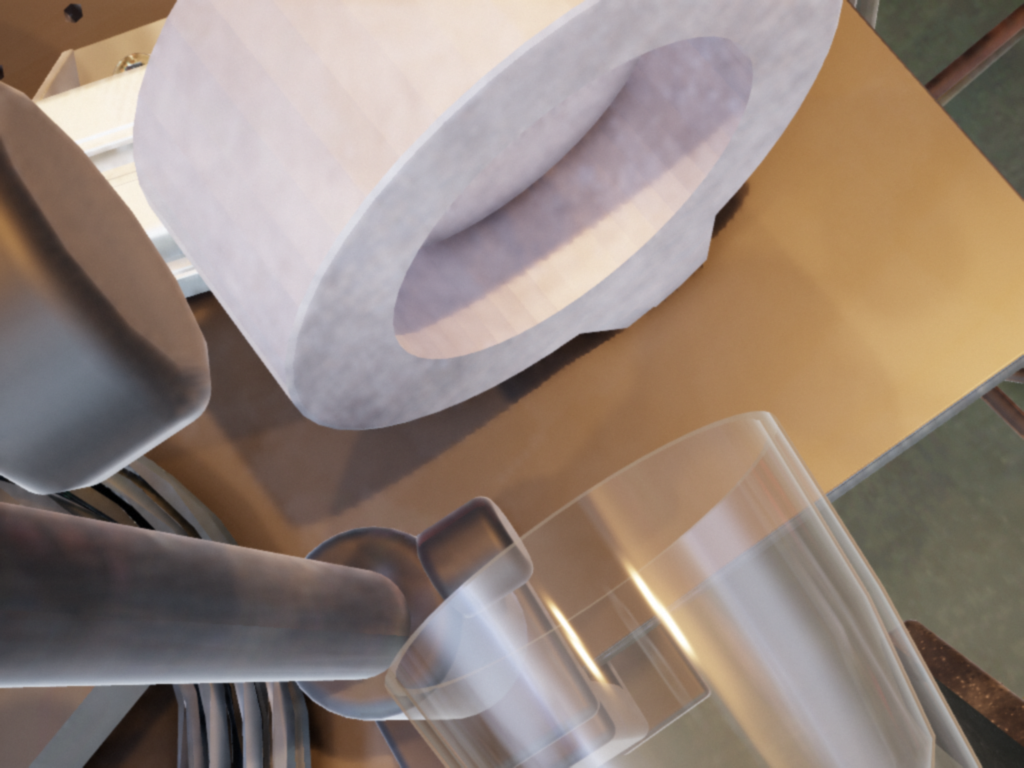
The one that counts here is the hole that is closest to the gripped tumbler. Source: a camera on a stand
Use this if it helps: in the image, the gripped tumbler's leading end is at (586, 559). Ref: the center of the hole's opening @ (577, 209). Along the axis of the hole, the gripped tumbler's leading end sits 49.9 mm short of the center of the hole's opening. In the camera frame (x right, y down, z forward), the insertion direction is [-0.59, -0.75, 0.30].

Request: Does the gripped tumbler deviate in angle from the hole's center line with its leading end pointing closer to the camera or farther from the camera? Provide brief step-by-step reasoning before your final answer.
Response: If it were straight, the gripped tumbler would be seen about 80° from end-on
It's seen about 78° from end-on
Its back end leans 80 - 78 = 2° closer to the camera, so its leading end points farther from the camera
Final answer: Farther
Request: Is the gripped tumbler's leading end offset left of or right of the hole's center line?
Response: Left
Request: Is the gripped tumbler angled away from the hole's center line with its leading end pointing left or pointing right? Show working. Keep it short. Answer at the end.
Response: Leading end at (586, 559)
30 mm back along its center line: (694, 713)
If it were straight, that would be at (702, 708)
The difference has a component of 9.2 px left
At about 6.35 px/mm, that's 9.2 / 6.35 = 1.4 mm
Its back end leans asin(1.4 / 30) = 3° that way, so its leading end points right
Final answer: Right
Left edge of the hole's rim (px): (405, 350)
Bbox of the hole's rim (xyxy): [392, 37, 753, 358]
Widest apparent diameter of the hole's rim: 455 px
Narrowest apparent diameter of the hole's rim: 164 px
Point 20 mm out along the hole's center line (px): (648, 292)
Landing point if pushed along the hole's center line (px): (412, 334)
